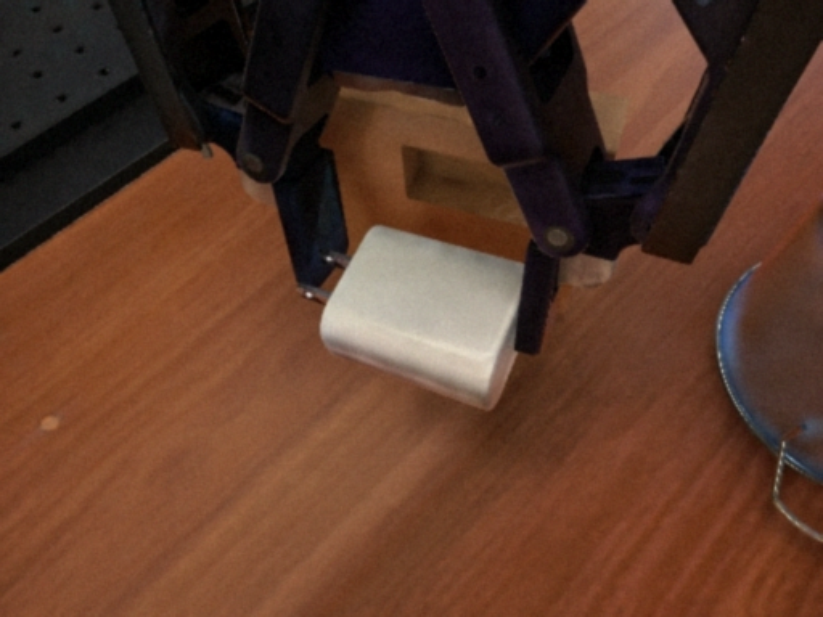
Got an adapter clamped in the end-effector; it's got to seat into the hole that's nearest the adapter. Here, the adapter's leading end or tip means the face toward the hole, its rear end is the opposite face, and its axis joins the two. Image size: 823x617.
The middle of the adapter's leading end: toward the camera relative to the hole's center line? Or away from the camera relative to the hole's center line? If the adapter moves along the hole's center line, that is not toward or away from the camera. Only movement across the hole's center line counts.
away

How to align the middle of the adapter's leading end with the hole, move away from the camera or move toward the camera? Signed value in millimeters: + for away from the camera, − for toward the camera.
-1.8

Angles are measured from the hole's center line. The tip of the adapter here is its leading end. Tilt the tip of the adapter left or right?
Left

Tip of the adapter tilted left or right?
Right

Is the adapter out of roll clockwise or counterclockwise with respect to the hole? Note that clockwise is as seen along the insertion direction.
counterclockwise

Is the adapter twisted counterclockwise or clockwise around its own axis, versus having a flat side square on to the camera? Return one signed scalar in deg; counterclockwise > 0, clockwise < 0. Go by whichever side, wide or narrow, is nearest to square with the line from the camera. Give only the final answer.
19
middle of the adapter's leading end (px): (459, 257)
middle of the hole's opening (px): (480, 190)
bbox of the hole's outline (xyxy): [400, 144, 569, 233]
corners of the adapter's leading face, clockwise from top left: (380, 220), (539, 262), (538, 294), (390, 252)
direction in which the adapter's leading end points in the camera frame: [0.41, -0.82, 0.40]

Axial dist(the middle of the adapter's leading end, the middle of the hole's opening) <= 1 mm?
no
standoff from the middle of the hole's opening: 23.4 mm
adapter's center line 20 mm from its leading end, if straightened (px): (437, 316)
